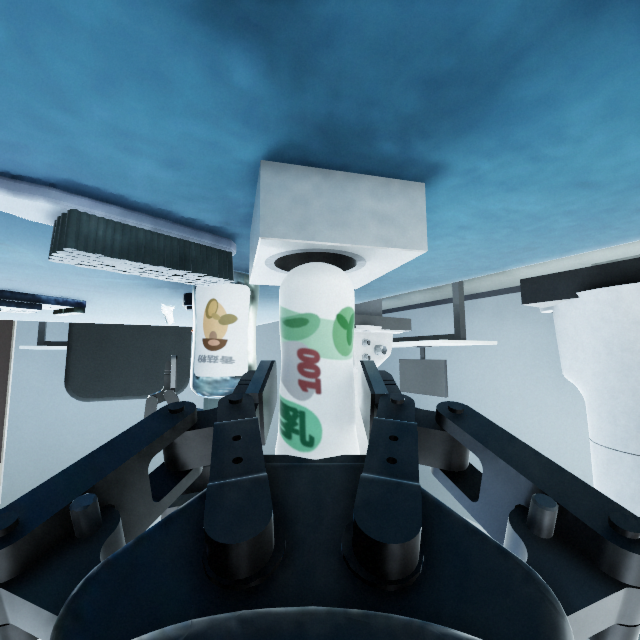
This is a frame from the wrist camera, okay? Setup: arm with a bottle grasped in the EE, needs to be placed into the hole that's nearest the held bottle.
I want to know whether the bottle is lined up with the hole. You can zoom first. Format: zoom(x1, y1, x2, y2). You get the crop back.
zoom(200, 210, 500, 510)
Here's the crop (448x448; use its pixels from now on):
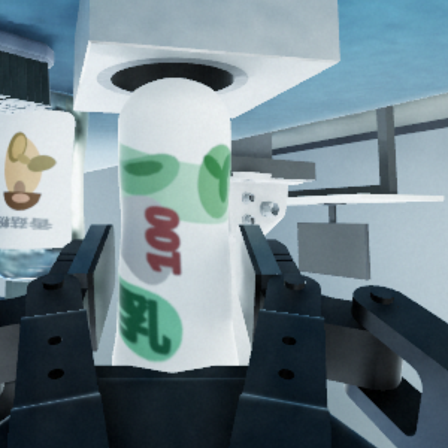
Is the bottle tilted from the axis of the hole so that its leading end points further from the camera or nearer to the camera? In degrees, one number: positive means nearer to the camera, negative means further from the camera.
-8
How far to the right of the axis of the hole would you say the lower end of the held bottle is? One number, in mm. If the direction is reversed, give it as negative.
0.5
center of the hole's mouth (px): (172, 81)
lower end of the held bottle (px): (174, 88)
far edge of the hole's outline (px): (172, 96)
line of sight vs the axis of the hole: 74°
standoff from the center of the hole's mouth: 2.4 mm
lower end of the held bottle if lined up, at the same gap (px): (172, 88)
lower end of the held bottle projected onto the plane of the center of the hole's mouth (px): (174, 81)
